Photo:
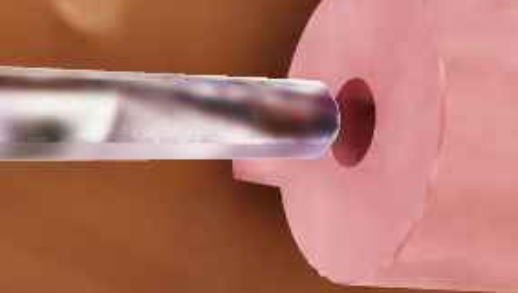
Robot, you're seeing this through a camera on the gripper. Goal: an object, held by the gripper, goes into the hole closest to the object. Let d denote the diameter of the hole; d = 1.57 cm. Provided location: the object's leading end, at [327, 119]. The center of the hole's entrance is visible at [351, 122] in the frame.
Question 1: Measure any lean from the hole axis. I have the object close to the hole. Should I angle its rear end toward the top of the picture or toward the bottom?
Top
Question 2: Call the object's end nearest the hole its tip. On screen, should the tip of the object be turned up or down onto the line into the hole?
down
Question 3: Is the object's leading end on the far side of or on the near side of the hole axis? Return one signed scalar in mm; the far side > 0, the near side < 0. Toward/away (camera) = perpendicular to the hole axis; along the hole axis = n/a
-4
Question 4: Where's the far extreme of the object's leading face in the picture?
[311, 117]
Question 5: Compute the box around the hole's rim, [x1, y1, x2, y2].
[329, 77, 375, 168]
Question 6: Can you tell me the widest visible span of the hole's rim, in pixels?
91 px
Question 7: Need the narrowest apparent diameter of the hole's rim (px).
45 px
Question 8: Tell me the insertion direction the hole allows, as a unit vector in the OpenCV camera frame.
[0.85, 0.13, 0.52]
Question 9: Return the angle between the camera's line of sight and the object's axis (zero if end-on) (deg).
60°
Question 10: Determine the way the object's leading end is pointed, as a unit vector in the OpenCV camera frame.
[0.84, 0.04, 0.53]
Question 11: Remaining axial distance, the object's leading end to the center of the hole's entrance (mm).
7 mm
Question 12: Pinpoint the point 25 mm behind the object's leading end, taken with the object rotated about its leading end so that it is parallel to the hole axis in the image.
[192, 103]
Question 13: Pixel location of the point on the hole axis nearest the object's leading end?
[317, 118]
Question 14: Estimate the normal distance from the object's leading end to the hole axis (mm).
4 mm
